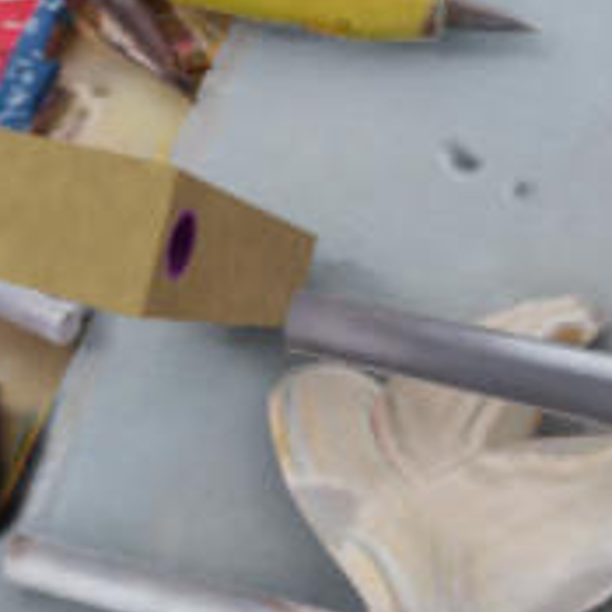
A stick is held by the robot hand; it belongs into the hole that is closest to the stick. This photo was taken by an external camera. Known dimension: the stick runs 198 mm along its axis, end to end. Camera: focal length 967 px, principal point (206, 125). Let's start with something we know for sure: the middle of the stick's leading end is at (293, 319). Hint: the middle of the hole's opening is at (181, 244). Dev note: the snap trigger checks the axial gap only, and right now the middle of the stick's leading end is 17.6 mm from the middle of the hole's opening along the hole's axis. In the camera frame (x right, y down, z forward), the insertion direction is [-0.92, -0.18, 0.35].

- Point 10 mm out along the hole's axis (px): (256, 262)
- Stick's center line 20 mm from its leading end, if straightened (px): (474, 367)
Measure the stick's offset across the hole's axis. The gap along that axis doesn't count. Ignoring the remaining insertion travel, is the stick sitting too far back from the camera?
No.
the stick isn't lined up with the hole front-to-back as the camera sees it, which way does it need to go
back, away from the camera
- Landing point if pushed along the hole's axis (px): (152, 281)
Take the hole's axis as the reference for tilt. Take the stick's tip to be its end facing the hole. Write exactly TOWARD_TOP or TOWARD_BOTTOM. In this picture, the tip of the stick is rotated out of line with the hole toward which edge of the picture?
TOWARD_BOTTOM
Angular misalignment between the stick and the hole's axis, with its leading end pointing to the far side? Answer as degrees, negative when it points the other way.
3
